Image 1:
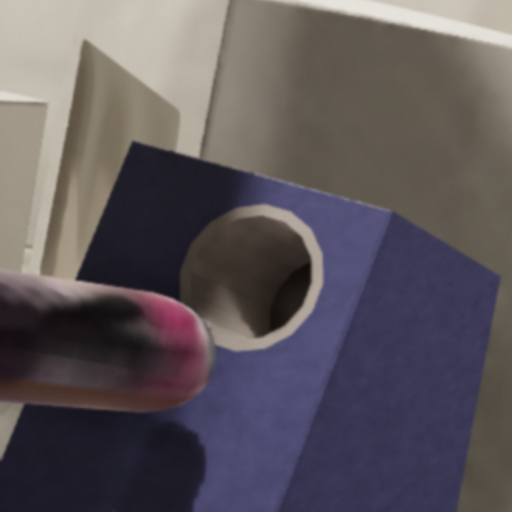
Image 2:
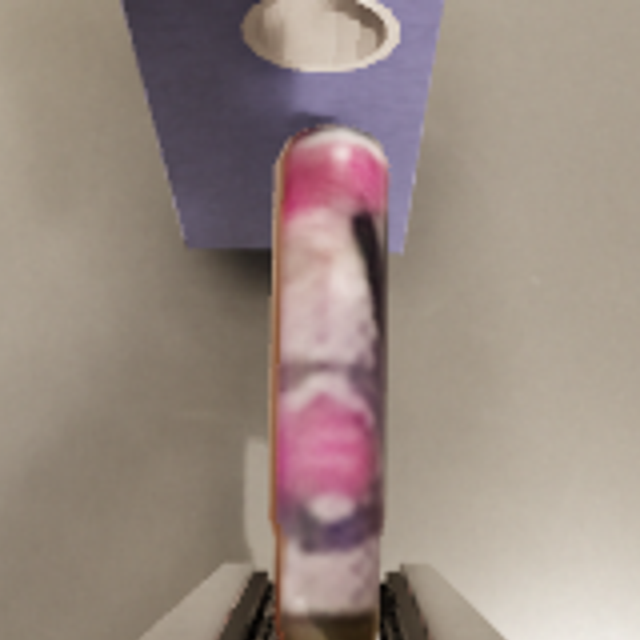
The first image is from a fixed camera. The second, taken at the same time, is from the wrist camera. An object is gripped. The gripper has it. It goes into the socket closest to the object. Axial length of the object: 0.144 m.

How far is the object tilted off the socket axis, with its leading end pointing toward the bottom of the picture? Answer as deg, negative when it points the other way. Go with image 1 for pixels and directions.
-9.9
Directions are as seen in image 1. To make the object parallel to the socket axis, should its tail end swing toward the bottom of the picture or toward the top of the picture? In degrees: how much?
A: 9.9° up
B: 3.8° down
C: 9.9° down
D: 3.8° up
A
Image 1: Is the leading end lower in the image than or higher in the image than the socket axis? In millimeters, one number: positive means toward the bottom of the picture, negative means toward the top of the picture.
12.5
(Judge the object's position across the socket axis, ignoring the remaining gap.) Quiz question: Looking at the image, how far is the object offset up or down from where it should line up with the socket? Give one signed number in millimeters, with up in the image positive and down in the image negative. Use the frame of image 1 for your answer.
-12.5 mm
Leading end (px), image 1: x=173, y=355
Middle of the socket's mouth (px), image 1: x=250, y=276
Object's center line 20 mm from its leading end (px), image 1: x=61, y=342
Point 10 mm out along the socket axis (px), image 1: x=204, y=254
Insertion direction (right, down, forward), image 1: [0.43, 0.33, 0.84]
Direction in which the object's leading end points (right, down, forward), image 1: [0.45, 0.16, 0.88]
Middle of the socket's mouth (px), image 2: x=320, y=31
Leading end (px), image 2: x=333, y=141
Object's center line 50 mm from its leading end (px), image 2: x=327, y=464
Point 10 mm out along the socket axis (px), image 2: x=316, y=81
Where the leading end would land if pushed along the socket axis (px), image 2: x=337, y=85
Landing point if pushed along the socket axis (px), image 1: x=227, y=377
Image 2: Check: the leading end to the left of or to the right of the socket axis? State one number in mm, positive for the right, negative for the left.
3.0
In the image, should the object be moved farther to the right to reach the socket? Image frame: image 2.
No
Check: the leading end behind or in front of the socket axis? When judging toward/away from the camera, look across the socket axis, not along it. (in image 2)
Behind
